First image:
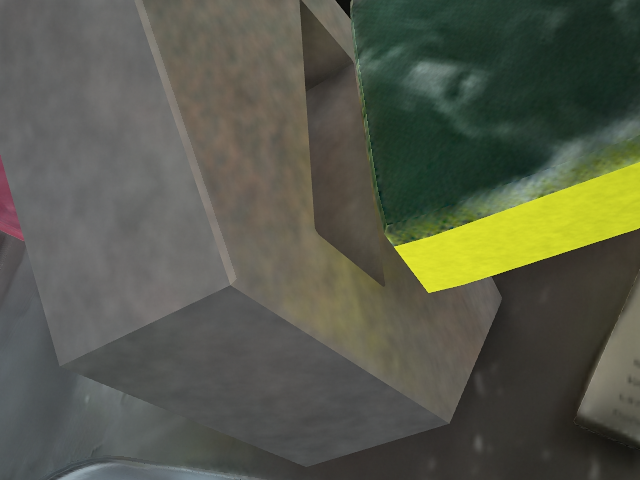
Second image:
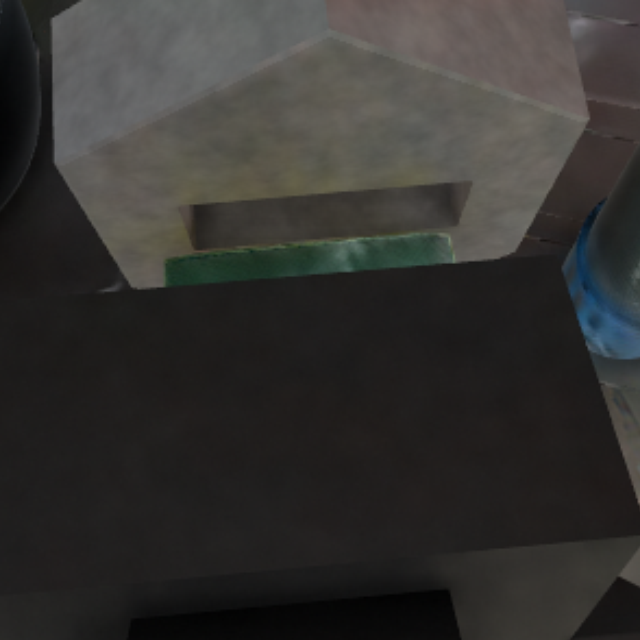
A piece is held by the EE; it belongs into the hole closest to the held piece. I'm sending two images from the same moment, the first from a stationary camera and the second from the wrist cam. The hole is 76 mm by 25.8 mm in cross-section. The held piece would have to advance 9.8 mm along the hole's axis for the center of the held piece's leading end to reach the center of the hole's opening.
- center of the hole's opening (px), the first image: [338, 129]
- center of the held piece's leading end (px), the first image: [381, 134]
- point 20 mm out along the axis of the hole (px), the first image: [413, 88]
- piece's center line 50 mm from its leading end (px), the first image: [610, 38]
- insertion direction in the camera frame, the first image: [-0.81, 0.39, 0.43]
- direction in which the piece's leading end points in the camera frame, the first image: [-0.88, 0.33, 0.34]
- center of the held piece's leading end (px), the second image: [307, 255]
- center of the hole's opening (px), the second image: [327, 217]
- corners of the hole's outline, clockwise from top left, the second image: [177, 206], [474, 180], [457, 226], [194, 250]
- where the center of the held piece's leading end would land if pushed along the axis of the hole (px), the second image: [304, 222]
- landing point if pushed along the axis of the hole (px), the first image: [345, 153]
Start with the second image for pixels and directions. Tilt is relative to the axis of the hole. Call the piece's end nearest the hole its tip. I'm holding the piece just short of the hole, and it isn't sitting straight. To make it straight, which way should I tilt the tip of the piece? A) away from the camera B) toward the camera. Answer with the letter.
A
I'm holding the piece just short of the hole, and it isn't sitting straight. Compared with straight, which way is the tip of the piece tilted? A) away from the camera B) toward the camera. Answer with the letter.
B
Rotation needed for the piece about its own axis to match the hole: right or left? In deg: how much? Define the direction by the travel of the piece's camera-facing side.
left, 1°
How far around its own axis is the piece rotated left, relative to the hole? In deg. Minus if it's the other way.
-1
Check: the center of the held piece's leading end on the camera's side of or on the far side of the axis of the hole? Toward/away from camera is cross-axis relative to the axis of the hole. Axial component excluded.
far side
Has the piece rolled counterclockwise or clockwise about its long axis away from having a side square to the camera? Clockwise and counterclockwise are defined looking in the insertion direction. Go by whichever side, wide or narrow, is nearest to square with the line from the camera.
clockwise
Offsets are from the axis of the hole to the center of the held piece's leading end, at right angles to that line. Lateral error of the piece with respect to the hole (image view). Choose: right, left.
Left
